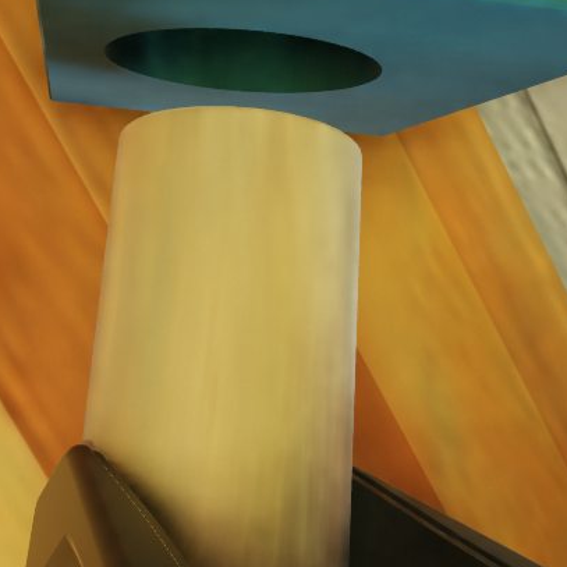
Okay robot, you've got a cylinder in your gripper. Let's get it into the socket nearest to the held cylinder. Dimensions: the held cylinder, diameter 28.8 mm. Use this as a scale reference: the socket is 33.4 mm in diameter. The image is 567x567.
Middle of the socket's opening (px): (241, 65)
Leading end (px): (239, 145)
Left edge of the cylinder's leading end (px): (120, 136)
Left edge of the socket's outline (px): (105, 55)
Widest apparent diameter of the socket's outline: 279 px
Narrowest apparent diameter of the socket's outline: 62 px
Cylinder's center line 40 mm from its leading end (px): (211, 505)
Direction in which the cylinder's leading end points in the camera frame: [0.09, -0.95, 0.30]
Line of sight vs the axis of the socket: 77°
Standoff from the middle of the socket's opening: 10 mm
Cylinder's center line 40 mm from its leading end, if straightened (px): (212, 492)
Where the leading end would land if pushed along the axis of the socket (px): (246, 65)
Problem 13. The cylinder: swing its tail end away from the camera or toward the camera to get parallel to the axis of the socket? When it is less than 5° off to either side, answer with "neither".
Away
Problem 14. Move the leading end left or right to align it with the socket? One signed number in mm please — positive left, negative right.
1
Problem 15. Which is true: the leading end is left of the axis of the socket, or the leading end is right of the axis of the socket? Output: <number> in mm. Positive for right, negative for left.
1
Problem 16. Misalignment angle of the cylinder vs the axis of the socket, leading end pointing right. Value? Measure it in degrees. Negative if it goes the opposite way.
0
